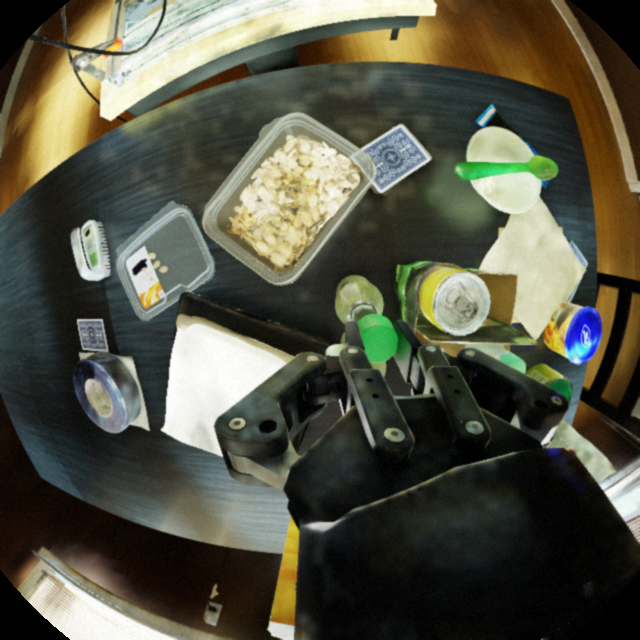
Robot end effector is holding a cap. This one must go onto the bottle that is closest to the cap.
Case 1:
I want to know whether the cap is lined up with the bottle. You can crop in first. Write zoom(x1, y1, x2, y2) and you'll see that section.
zoom(320, 260, 420, 360)
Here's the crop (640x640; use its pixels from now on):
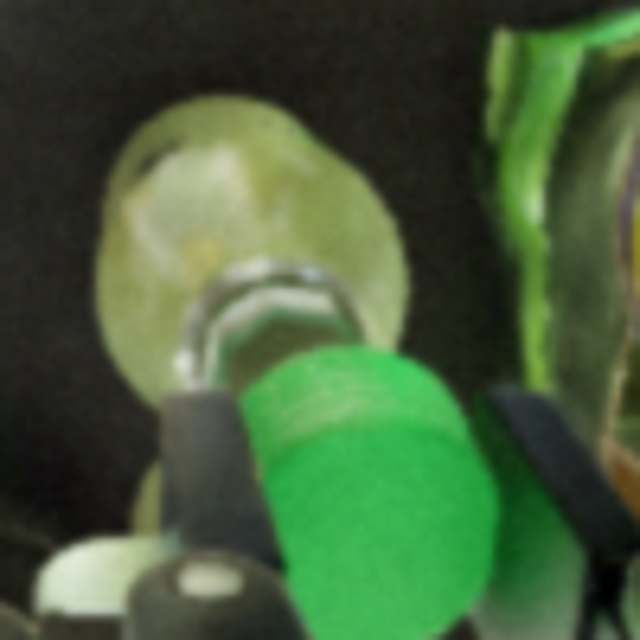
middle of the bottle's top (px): (292, 389)
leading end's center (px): (338, 460)
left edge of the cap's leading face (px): (210, 462)
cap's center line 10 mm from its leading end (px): (355, 506)
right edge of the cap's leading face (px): (462, 458)

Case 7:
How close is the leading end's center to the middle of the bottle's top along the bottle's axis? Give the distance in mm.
Unclear from nearly end-on: roughly 29 to 52 mm. A side view would help.
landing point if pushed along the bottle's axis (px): (305, 383)
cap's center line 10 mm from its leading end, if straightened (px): (350, 488)

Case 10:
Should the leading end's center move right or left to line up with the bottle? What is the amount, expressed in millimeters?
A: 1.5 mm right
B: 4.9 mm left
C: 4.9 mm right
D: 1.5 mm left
D

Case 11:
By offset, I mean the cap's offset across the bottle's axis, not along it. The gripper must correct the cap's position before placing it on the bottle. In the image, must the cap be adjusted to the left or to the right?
To the left

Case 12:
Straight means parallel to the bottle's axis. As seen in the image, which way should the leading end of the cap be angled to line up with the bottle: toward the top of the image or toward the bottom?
bottom

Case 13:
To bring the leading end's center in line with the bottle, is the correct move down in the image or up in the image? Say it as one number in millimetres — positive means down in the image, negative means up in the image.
0.7

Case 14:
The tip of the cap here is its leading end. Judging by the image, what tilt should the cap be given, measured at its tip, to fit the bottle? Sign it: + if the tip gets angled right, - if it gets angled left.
3.6°

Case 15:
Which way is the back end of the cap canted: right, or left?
It's canted right.
